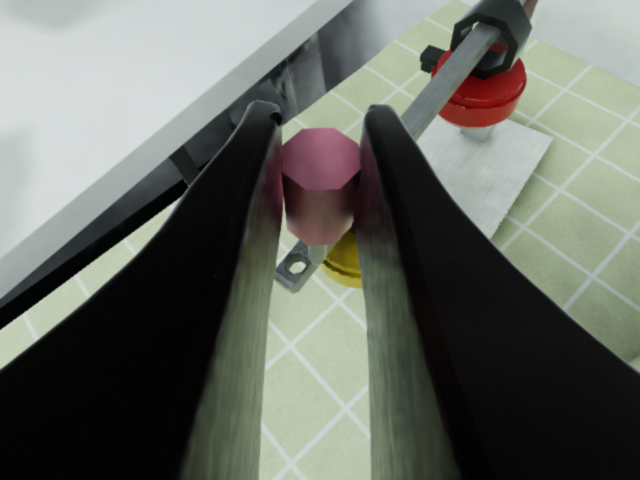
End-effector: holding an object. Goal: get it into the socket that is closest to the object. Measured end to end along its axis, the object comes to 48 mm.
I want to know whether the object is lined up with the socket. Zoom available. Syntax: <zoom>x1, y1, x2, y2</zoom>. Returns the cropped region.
<zoom>260, 180, 390, 310</zoom>
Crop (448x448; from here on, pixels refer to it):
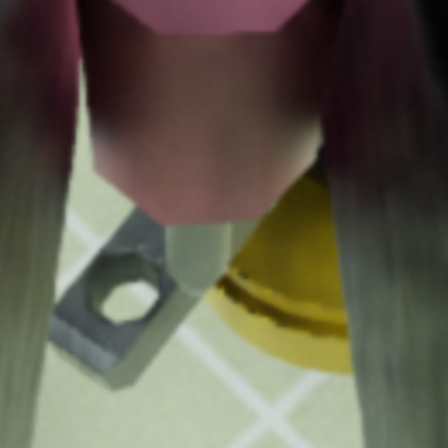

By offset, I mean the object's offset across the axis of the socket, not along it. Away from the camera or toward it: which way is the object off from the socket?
toward

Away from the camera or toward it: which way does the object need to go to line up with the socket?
away

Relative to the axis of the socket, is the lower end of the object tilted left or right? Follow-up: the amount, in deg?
left, 8°

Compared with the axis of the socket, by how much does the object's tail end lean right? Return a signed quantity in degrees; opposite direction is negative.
8

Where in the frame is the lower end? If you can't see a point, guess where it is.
(196, 285)

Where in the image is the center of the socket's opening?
(123, 287)

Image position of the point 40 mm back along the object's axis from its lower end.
(205, 7)

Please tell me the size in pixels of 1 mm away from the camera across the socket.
9.5

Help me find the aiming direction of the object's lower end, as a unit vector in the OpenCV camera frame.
[-0.02, 0.47, 0.88]

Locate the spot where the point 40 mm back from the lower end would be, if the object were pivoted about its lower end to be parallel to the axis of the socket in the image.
(115, 17)

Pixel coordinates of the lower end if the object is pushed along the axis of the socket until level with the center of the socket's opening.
(209, 330)

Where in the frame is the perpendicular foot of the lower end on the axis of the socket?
(103, 239)
